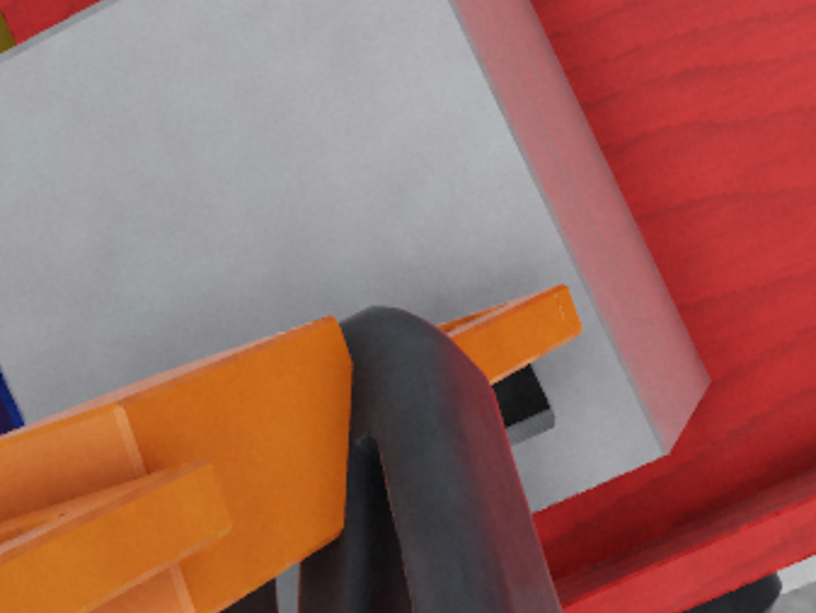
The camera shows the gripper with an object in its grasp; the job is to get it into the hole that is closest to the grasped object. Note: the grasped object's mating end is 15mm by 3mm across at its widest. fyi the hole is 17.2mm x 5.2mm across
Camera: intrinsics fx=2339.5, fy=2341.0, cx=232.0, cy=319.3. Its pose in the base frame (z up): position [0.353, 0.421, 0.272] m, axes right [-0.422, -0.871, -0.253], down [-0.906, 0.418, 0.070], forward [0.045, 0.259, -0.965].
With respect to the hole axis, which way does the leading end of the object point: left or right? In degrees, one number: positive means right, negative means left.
10
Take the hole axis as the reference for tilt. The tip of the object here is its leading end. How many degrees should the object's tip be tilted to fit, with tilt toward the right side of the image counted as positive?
-10°
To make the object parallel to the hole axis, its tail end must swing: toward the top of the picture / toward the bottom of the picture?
Up
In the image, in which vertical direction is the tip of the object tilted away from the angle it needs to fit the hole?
Up
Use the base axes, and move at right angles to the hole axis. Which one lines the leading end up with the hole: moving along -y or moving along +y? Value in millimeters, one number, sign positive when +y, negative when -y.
6.6
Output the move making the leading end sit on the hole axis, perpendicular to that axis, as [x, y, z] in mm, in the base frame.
[-4.3, 6.6, 0.0]
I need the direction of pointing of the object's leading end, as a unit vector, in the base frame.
[0.00, -0.19, -0.98]
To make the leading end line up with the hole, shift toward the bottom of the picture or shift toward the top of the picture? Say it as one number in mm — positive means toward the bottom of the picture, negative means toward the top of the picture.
6.8
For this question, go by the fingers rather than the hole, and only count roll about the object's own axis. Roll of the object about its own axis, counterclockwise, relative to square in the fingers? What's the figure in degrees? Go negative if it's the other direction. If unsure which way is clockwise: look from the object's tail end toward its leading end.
-1
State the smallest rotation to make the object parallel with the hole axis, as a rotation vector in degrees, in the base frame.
[11, 0, 0]
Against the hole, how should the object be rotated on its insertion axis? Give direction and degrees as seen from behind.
Anticlockwise 6°
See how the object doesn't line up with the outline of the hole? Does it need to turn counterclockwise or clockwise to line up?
counterclockwise
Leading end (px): [455, 346]
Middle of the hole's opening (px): [413, 443]
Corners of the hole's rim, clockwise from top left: [271, 461], [522, 346], [559, 425], [307, 538]
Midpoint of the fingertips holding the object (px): [258, 370]
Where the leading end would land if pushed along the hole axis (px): [480, 333]
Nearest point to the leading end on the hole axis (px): [384, 463]
